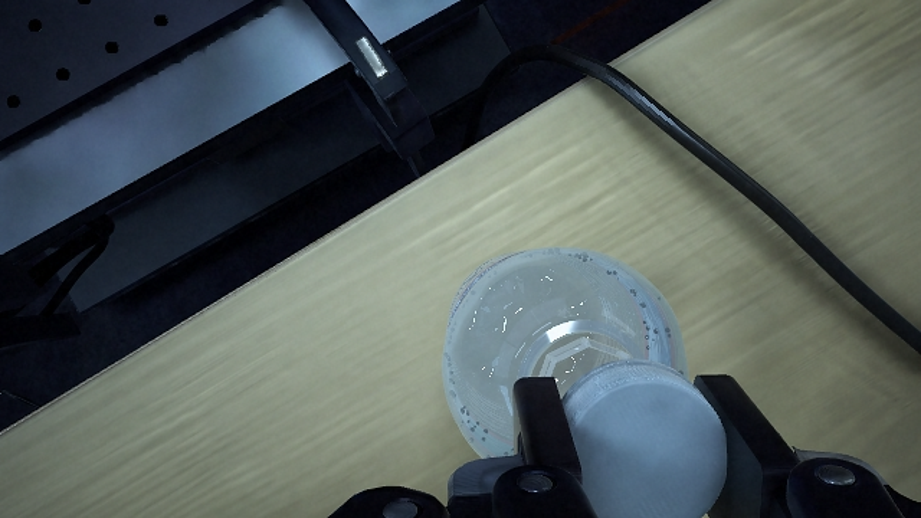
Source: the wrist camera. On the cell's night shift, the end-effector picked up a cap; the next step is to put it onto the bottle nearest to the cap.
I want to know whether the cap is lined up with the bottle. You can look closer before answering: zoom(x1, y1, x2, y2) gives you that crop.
zoom(470, 248, 740, 518)
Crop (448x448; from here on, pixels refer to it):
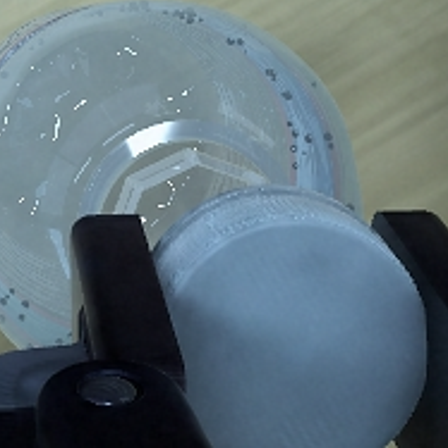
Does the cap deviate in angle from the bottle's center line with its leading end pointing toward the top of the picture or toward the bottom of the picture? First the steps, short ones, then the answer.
Leading end at (268, 318)
10 mm back along its center line: (288, 346)
If it were straight, that would be at (288, 338)
The difference has a component of 7.5 px toward the bottom of the picture
At about 10.13 px/mm, that's 7.5 / 10.13 = 0.7 mm
Its back end leans asin(0.7 / 10) = 4° that way, so its leading end points toward the top of the picture
=> Up
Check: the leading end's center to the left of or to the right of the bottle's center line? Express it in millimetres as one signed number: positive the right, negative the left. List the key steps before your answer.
Leading end at (268, 318), bottle at (202, 244)
Gap along the axis ≈ 34.7 mm
Pushed straight on, it lands at (214, 264)
Its miss has a component of 12.0 px to the right
Scale that way ≈ 7.81 px/mm
Offset = 12.0 / 7.81 = 1.5 mm
=> +1.5
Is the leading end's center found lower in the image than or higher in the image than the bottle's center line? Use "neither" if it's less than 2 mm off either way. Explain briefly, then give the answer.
Leading end at (268, 318), bottle at (202, 244)
Gap along the axis ≈ 34.7 mm
Pushed straight on, it lands at (214, 264)
Its miss has a component of 19.6 px toward the bottom of the picture
Scale that way ≈ 7.78 px/mm
Offset = 19.6 / 7.78 = 2.5 mm
=> Lower
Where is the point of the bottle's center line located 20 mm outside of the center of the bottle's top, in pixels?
(229, 270)
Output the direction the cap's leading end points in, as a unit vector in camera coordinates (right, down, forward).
[-0.01, -0.07, 1.00]
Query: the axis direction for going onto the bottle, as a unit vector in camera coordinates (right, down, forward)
[-0.01, 0.00, 1.00]
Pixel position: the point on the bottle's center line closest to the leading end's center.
(253, 294)
